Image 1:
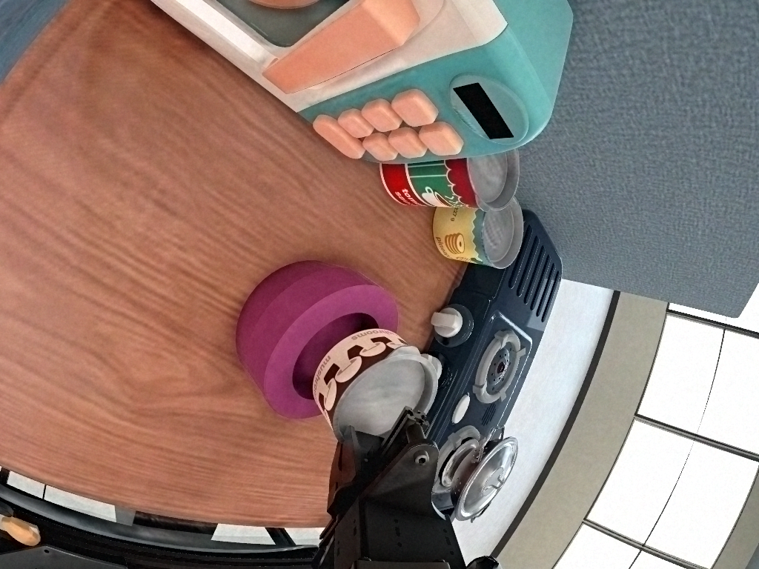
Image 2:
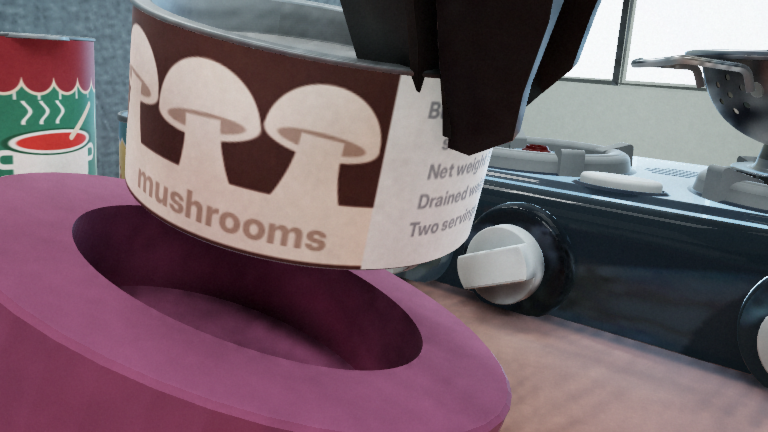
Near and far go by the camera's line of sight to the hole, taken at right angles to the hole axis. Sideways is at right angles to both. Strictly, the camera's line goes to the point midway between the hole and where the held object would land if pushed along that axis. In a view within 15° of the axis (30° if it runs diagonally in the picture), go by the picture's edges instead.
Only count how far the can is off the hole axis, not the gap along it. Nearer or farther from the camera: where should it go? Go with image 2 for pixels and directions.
nearer
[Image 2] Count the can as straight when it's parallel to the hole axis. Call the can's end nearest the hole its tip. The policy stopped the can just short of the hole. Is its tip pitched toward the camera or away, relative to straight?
Its tip is pitched away from the camera.
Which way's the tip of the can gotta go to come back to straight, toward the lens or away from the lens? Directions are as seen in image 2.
Toward
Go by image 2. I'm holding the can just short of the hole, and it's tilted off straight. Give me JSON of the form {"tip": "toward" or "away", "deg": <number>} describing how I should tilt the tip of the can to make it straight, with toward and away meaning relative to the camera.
{"tip": "toward", "deg": 12}
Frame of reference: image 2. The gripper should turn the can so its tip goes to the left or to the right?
So the tip goes to the left.
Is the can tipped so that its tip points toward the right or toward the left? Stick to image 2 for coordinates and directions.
Its tip points toward the right.
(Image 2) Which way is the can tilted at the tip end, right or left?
Right
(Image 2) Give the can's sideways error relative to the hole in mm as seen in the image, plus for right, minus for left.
+2.3 mm
